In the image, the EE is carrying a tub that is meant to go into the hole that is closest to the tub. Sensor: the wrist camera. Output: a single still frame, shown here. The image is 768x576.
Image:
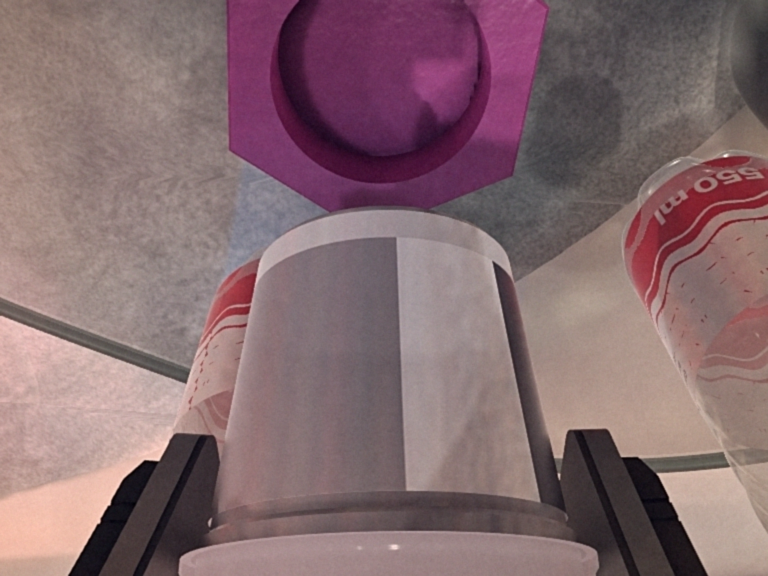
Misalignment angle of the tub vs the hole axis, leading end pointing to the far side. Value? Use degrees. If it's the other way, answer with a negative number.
-29

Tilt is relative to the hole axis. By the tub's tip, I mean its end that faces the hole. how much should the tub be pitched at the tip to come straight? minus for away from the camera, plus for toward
-29°

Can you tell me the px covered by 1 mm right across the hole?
3.6

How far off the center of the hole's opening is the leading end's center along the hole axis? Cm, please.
7.1 cm

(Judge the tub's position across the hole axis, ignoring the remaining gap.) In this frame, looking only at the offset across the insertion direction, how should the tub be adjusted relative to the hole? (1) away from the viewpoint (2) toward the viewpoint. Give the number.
2

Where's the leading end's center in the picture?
[384, 270]

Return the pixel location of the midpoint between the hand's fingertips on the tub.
[389, 458]

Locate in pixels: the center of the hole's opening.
[380, 83]

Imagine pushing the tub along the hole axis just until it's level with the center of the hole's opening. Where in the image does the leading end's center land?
[381, 138]

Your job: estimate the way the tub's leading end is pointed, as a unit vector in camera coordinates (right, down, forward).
[-0.01, -0.89, 0.45]

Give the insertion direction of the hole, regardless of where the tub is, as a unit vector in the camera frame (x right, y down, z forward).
[-0.01, -0.56, 0.83]

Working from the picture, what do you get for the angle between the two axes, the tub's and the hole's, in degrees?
29
